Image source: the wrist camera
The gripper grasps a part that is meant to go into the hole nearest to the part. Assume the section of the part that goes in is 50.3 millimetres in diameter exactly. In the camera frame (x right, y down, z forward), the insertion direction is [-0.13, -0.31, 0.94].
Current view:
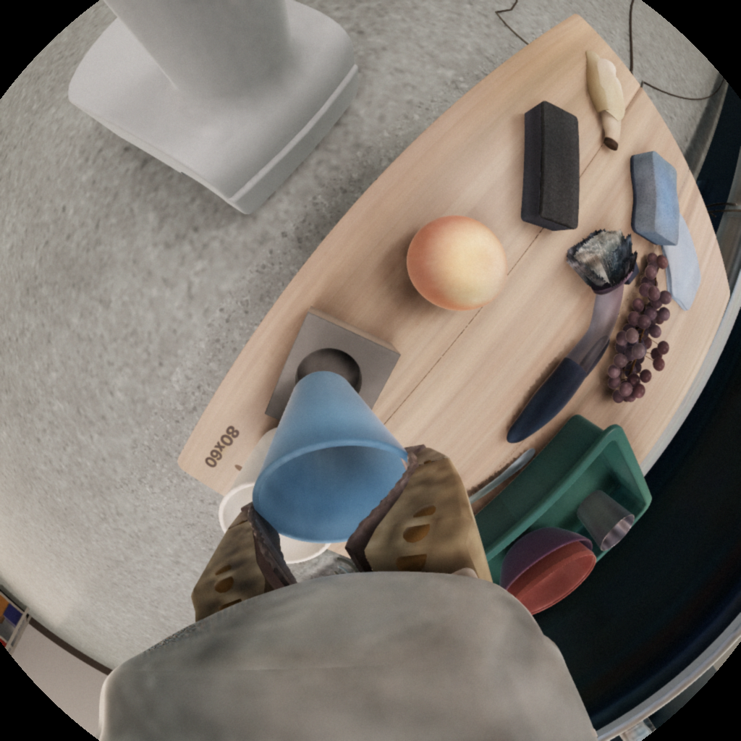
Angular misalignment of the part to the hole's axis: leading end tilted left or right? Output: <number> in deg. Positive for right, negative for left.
-6.0

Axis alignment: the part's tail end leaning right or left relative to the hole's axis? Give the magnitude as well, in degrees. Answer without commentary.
6.0 deg right

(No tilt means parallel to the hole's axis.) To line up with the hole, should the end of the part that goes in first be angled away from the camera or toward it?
away

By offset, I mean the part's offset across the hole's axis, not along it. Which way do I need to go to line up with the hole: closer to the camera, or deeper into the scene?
Closer to the camera.
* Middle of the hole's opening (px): [328, 380]
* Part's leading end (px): [322, 395]
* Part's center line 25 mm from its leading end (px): [325, 417]
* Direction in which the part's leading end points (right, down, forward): [-0.21, -0.51, 0.84]
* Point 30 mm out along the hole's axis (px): [328, 396]
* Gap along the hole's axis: 18 mm
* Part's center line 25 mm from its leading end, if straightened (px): [321, 410]
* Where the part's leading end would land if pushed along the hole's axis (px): [322, 386]
